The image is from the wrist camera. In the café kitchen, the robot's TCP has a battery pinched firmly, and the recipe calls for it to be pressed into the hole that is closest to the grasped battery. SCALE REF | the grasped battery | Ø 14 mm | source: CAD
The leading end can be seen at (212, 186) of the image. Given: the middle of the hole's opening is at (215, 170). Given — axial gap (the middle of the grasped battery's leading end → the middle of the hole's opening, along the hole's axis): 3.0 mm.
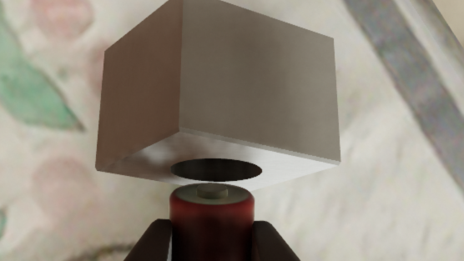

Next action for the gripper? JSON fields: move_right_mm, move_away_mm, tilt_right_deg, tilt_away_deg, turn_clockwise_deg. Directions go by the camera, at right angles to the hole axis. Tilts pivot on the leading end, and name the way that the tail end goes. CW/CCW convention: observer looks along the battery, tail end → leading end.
{"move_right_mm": 0.6, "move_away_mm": 1.5, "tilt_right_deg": 0, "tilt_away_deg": -29, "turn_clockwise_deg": 0}
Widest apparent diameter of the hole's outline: 92 px
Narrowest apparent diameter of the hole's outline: 23 px
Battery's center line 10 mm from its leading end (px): (210, 245)
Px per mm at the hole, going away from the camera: 1.5
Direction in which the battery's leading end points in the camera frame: [0.02, -0.99, -0.12]
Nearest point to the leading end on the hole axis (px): (215, 188)
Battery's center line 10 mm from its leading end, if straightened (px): (211, 248)
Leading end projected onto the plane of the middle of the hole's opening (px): (212, 168)
